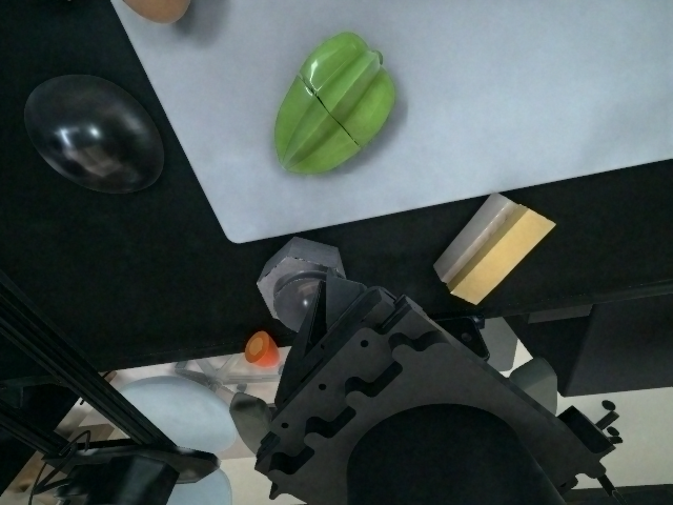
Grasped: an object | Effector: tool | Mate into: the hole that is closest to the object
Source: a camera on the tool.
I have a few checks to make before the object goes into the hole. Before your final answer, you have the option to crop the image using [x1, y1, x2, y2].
[260, 200, 430, 370]
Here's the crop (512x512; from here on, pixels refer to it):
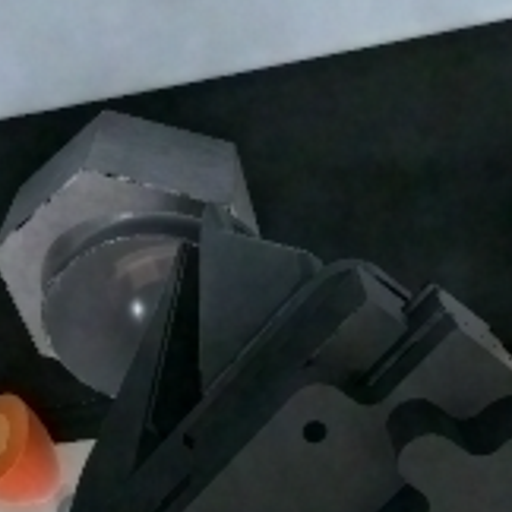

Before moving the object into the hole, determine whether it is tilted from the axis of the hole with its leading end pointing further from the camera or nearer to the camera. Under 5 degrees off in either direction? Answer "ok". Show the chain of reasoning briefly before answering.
Leading end at (169, 252)
10 mm back along its center line: (165, 279)
If it were straight, that would be at (166, 278)
The difference has a component of 0.9 px further from the camera
At about 3.29 px/mm, that's 0.9 / 3.29 = 0.3 mm
Its tail end leans asin(0.3 / 10) = 2° that way, so its leading end points nearer to the camera
So: ok

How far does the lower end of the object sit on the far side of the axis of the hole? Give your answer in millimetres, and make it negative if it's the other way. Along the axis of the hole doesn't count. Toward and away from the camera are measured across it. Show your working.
Leading end at (169, 252), hole at (130, 286)
Gap along the axis ≈ 7.8 mm
Pushed straight in, it lands at (172, 234)
Its miss has a component of 58.2 px nearer to the camera
Scale that way ≈ 3.01 px/mm
Offset = 58.2 / 3.01 = 19.3 mm
So: -19.3

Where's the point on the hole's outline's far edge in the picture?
(119, 351)

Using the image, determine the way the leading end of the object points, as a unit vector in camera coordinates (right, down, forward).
[0.03, -0.53, 0.85]
